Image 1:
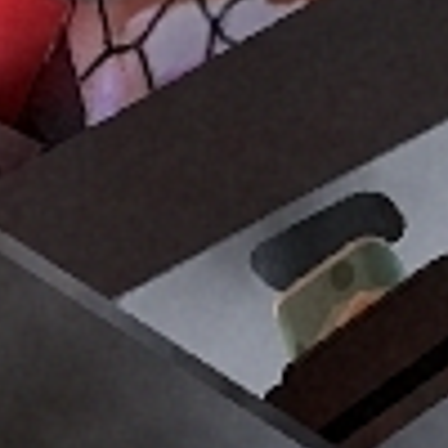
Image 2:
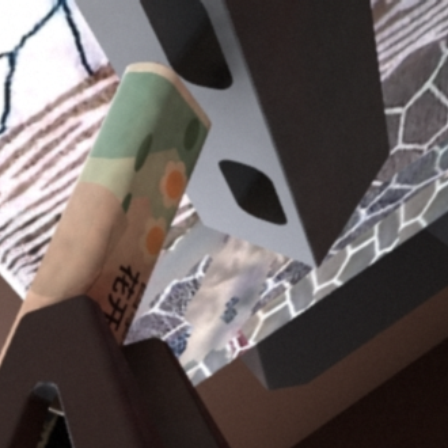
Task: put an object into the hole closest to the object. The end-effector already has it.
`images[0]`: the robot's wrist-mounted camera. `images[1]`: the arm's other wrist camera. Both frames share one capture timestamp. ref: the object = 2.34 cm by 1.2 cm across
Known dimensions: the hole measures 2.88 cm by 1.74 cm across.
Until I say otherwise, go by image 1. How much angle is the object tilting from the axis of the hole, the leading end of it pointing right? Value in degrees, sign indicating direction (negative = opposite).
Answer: -3.5
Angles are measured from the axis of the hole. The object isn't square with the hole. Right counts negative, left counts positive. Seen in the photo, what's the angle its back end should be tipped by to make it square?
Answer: 3.5°
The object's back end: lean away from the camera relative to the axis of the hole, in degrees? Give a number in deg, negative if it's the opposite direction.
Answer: -11.7
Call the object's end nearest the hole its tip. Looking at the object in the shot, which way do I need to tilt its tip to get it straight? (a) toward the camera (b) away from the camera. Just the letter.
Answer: a
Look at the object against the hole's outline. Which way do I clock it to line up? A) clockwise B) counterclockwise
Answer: A
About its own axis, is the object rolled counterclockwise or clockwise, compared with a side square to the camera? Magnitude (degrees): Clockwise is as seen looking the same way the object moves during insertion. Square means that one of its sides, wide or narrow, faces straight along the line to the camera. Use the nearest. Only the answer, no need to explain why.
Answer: 18.8 degrees counterclockwise
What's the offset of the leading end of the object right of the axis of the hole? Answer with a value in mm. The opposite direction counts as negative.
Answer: -0.6
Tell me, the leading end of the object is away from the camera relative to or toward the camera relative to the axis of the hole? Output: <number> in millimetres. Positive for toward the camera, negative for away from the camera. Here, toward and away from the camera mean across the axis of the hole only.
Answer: 5.0
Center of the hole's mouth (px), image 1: (328,243)
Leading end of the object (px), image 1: (336,284)
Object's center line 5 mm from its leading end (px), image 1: (342,302)
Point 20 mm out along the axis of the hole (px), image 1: (352,329)
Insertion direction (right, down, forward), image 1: [-0.22, -0.68, 0.70]
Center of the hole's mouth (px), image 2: (186,40)
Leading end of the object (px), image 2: (171,95)
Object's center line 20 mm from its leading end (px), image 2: (135,180)
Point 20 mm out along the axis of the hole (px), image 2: (134,111)
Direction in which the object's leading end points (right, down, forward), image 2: [0.38, -0.91, 0.18]
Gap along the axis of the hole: 13.6 mm
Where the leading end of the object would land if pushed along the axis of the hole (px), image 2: (206,46)
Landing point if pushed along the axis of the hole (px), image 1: (320,226)
